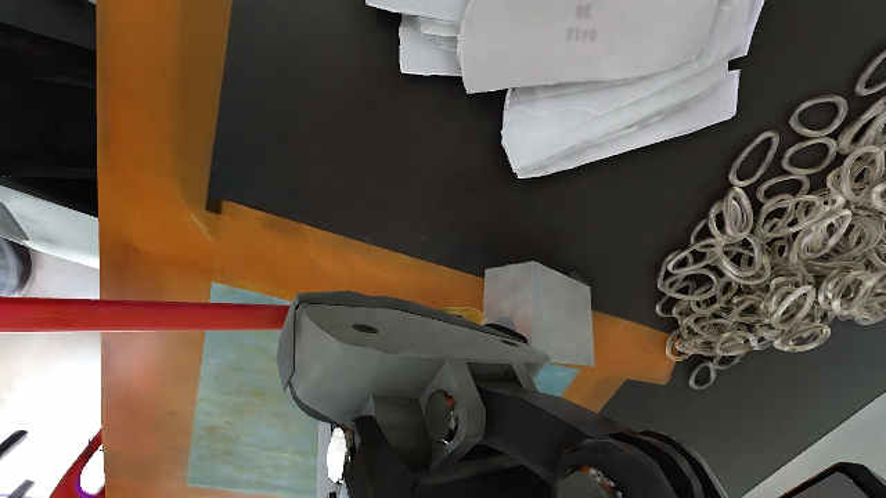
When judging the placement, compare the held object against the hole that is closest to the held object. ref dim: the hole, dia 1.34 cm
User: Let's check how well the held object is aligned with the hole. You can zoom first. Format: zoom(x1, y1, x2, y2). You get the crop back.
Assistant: zoom(400, 250, 540, 390)
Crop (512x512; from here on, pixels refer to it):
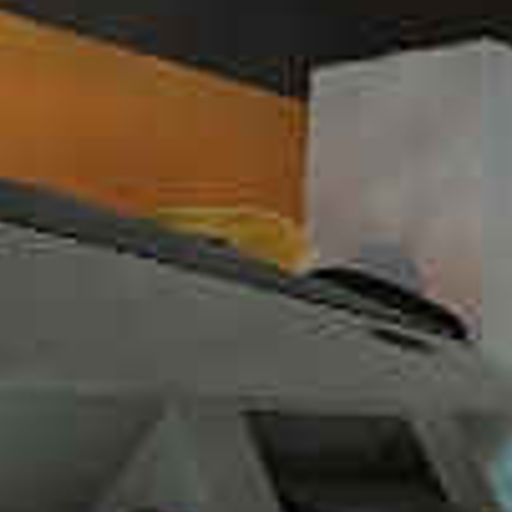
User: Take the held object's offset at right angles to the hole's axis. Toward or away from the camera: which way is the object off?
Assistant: Away from the camera
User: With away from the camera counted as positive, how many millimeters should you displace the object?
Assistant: -3.9 mm
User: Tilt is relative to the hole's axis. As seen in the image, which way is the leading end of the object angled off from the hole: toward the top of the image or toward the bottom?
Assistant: top
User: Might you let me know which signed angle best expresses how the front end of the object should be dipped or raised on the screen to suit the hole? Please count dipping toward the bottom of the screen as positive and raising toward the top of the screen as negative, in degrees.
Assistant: +8°
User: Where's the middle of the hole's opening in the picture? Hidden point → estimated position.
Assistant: (380, 295)
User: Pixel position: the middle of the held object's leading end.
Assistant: (318, 249)
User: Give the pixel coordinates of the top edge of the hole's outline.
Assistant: (388, 240)
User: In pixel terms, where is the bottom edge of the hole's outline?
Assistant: (371, 351)
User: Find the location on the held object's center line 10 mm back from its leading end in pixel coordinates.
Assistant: (262, 249)
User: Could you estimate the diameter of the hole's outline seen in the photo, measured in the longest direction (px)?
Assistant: 112 px
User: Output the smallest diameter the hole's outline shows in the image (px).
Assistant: 88 px
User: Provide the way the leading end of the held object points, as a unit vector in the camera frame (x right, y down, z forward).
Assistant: [0.74, 0.15, 0.65]
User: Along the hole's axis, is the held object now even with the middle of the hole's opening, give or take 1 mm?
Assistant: no
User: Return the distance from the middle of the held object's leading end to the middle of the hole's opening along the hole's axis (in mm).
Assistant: 8.2 mm
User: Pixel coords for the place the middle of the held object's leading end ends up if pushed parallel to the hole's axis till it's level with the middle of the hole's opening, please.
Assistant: (360, 259)
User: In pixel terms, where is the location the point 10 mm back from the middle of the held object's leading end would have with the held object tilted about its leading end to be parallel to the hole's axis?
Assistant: (262, 237)
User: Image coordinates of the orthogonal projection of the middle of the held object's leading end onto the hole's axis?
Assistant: (337, 286)
